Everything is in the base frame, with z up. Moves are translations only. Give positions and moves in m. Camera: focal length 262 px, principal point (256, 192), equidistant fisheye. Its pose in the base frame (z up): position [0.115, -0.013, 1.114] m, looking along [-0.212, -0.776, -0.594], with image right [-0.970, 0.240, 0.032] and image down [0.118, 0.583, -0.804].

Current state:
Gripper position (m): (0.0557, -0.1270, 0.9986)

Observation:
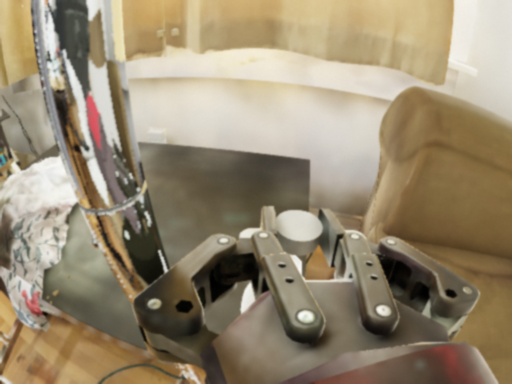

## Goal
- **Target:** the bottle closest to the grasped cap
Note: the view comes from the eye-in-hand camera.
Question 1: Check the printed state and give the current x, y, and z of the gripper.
(0.0557, -0.1270, 0.9986)
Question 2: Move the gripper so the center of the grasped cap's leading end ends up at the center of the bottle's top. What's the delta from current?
(0.0065, 0.0038, -0.0203)
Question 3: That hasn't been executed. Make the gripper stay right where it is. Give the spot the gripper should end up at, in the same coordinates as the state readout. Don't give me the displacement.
(0.0557, -0.1270, 0.9986)
